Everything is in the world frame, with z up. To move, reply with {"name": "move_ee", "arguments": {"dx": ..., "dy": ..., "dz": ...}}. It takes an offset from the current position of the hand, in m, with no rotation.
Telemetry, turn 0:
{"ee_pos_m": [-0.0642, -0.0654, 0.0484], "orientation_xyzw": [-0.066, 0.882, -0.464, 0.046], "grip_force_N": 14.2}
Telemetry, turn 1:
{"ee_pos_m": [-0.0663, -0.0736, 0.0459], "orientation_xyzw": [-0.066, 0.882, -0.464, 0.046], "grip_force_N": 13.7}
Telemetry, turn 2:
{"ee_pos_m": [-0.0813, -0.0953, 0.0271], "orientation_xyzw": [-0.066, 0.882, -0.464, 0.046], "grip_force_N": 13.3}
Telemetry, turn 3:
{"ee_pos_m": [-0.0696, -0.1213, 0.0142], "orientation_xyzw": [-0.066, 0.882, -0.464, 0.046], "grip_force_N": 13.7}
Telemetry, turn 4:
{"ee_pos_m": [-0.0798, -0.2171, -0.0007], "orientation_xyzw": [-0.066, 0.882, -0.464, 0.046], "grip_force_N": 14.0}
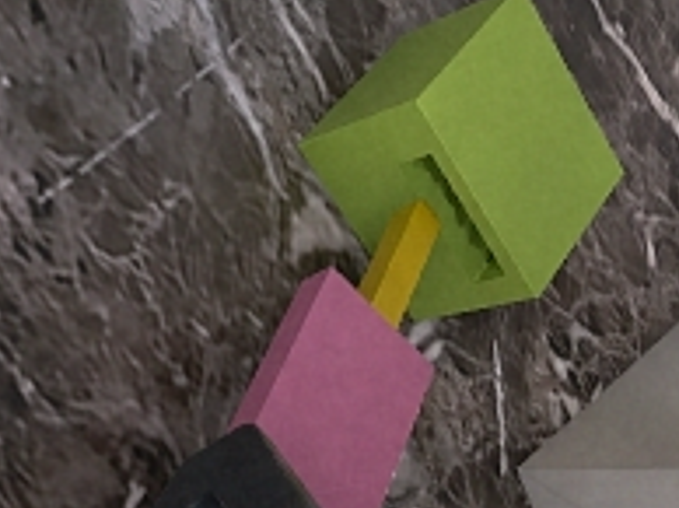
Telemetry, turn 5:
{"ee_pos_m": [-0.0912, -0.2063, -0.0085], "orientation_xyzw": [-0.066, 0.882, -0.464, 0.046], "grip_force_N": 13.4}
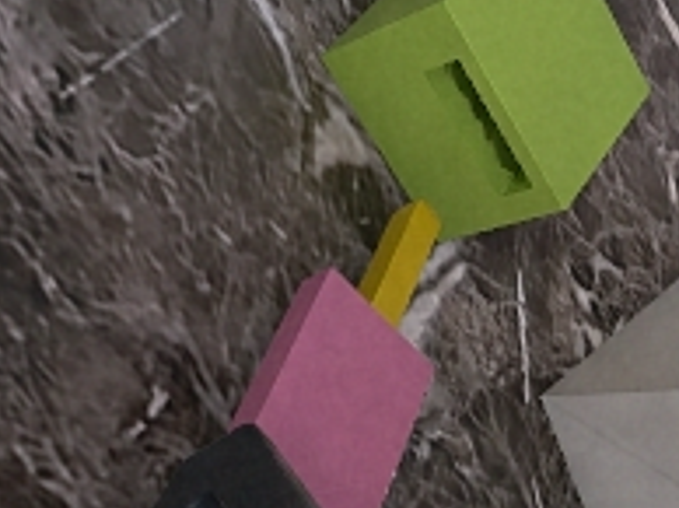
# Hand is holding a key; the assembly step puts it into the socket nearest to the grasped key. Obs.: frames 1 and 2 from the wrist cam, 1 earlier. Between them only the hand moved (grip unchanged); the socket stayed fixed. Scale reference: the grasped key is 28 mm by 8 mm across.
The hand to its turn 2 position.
{"name": "move_ee", "arguments": {"dx": 0.0099, "dy": 0.1110, "dz": 0.0356}}
